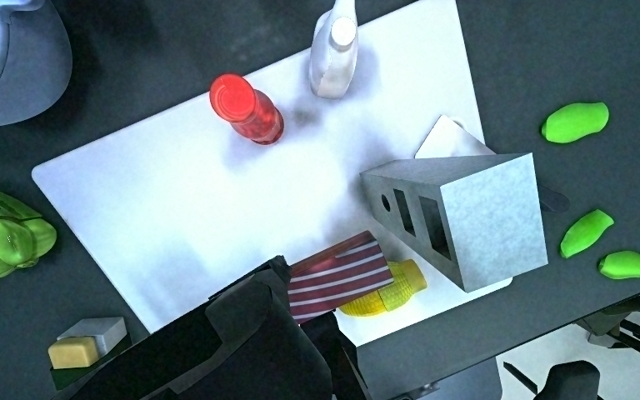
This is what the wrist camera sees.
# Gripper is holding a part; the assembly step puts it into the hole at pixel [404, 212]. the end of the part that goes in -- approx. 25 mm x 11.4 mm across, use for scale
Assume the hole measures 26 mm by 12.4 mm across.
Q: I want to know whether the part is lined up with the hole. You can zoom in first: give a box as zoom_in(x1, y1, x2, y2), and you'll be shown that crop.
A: zoom_in(230, 90, 510, 370)
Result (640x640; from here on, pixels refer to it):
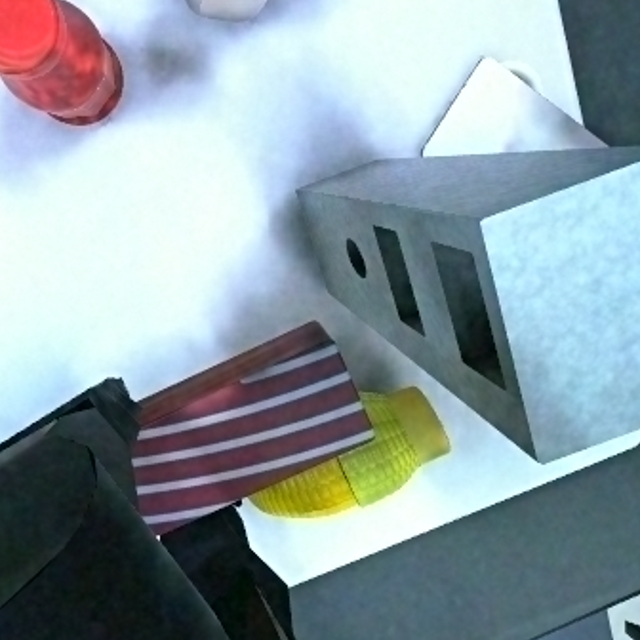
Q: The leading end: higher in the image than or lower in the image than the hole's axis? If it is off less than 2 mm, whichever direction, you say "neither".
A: Lower
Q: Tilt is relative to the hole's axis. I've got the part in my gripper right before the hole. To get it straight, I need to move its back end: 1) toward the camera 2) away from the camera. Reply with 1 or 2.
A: 1
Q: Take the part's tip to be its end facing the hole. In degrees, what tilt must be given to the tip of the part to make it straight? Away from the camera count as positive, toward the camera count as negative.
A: +4°
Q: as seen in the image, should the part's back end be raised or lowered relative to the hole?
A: it should be raised.
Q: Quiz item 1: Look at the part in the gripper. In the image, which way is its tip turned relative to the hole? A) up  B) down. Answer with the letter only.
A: A
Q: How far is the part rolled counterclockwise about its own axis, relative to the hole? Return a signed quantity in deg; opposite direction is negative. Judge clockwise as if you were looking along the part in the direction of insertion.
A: -1
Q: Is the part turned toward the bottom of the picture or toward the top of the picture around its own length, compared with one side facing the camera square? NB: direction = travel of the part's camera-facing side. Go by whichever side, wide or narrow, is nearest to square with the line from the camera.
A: Down
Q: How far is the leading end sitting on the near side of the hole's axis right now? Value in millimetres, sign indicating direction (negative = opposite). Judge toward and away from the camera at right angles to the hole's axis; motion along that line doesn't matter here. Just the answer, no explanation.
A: 6.4
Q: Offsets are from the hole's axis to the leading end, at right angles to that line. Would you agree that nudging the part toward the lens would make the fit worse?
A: Yes
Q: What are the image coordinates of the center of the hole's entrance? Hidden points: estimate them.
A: (398, 279)
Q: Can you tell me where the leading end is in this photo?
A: (347, 376)
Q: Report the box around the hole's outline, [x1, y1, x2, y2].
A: [372, 224, 426, 338]
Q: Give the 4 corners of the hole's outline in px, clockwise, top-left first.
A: (372, 224), (396, 231), (426, 338), (400, 320)
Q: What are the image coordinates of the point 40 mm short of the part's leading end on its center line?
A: (177, 453)
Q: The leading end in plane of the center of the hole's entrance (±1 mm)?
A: No
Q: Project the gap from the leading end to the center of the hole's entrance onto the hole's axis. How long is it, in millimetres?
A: 21.1 mm
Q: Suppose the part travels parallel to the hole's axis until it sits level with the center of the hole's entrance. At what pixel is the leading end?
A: (441, 342)
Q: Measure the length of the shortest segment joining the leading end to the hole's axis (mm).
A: 17.0 mm
